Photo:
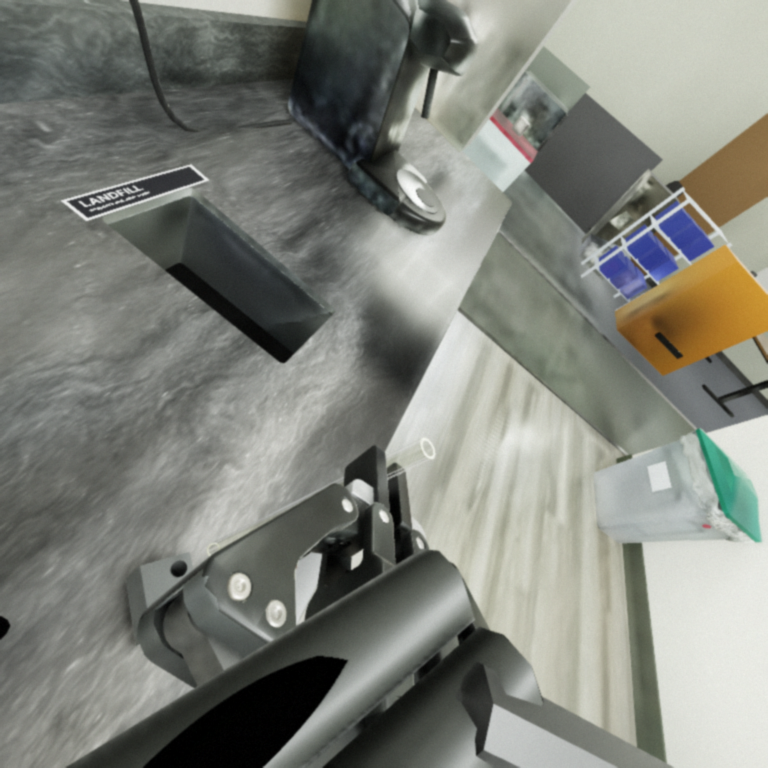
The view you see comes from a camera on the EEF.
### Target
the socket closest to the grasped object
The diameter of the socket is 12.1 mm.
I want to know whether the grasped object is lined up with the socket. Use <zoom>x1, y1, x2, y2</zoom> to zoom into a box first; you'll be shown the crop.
<zoom>150, 500, 250, 600</zoom>
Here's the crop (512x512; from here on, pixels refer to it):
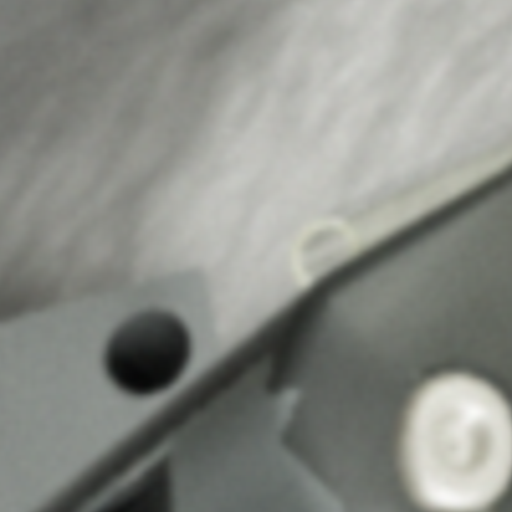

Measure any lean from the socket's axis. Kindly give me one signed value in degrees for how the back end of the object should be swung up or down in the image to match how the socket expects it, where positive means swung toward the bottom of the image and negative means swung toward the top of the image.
-9°

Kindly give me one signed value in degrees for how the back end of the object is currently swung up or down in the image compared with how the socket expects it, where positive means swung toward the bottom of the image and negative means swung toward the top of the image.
+9°

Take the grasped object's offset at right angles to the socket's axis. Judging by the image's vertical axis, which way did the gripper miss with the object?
Up
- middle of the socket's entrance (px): (148, 351)
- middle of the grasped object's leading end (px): (325, 255)
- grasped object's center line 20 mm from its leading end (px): (390, 224)
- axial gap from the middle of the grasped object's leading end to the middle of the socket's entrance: 35.2 mm
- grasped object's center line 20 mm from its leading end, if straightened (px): (391, 198)
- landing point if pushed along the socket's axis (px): (218, 347)
